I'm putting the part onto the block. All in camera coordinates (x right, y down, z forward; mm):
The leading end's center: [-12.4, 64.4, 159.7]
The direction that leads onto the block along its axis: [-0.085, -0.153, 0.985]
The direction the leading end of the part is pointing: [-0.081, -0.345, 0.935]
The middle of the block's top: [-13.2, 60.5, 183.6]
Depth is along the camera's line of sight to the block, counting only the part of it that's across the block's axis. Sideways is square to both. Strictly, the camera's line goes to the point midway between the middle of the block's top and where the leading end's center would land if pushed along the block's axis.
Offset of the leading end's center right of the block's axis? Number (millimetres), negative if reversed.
-1.2

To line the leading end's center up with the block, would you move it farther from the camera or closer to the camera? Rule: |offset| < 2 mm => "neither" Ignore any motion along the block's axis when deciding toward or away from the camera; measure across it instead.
neither

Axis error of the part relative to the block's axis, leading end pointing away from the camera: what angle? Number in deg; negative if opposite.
-11
